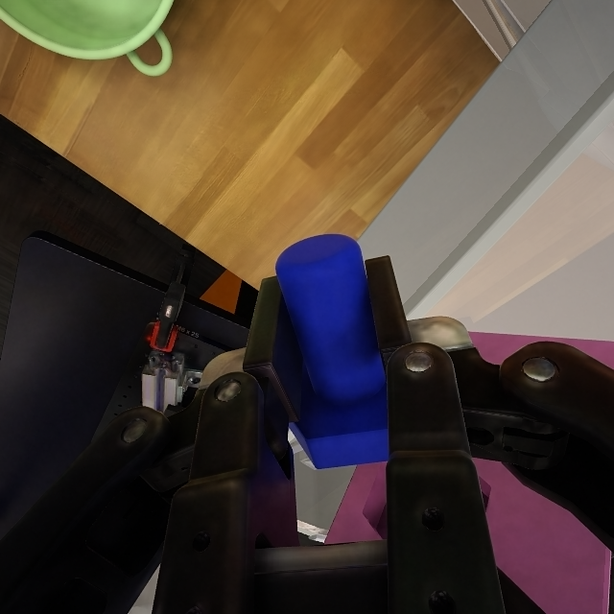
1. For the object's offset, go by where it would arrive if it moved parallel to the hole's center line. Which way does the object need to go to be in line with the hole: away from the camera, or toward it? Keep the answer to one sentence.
It needs to go toward the camera.
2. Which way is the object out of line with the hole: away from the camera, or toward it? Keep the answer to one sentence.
It is out of line away from the camera.
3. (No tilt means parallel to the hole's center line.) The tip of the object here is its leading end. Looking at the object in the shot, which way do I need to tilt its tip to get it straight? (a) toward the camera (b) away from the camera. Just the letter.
b
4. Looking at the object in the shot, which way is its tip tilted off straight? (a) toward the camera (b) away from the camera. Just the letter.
a
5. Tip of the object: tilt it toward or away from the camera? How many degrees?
Away, 4°
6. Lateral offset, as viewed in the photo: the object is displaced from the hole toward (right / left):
Left
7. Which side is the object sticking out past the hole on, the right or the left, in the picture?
left
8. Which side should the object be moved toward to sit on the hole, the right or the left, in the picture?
right
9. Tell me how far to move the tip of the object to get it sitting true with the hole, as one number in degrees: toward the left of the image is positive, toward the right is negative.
-12°
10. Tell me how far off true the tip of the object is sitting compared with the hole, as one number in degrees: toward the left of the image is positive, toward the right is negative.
12°
